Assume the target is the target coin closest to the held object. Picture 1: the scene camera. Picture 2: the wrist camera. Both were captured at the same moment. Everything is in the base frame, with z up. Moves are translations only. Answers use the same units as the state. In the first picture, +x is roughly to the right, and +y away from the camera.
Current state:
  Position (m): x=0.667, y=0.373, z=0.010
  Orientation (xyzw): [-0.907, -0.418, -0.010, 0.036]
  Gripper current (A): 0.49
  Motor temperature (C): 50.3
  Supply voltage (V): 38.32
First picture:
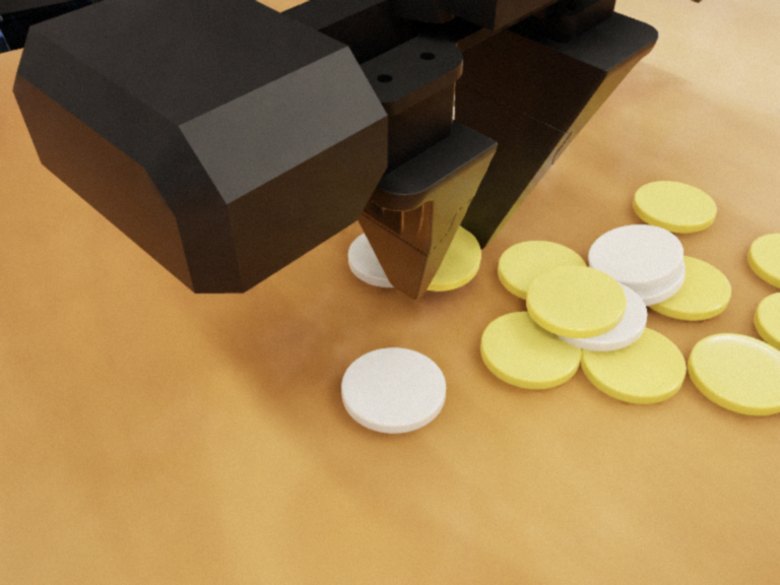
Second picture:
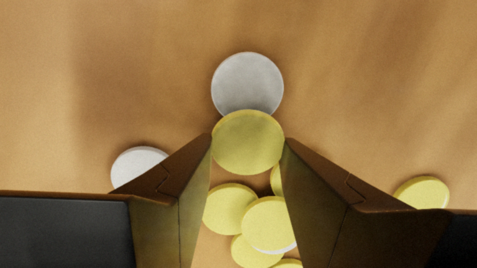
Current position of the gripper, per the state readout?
x=0.667, y=0.373, z=0.010

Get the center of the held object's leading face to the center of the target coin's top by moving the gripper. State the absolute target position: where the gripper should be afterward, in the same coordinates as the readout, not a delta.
x=0.653, y=0.384, z=0.003
